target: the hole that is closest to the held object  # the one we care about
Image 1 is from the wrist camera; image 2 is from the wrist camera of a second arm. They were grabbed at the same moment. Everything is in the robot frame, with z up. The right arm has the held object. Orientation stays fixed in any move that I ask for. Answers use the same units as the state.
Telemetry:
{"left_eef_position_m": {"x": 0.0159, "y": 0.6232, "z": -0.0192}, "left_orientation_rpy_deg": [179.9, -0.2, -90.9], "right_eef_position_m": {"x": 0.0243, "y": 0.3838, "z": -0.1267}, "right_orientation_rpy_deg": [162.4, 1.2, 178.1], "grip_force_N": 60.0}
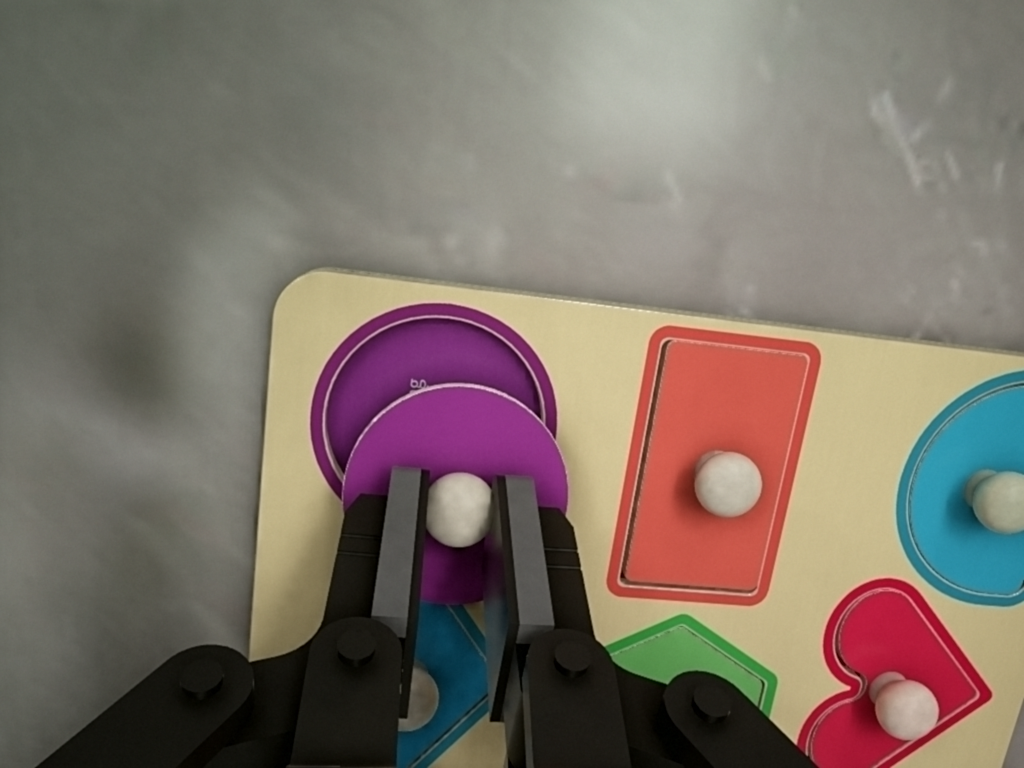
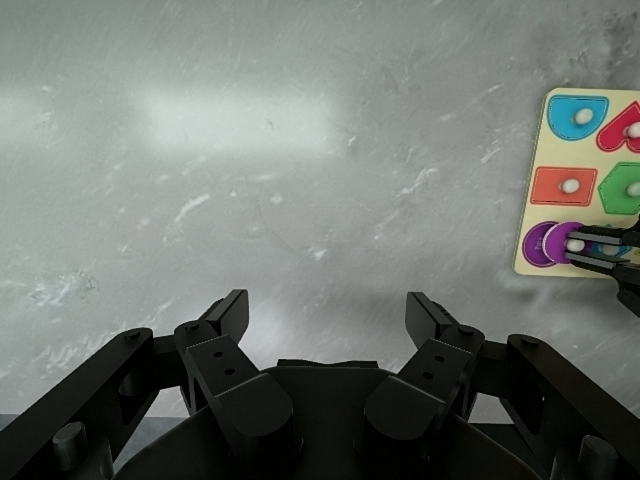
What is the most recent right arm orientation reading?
[162.4, 1.2, 178.1]

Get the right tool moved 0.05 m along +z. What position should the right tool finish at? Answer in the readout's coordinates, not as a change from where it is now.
{"x": 0.0243, "y": 0.3838, "z": -0.0767}
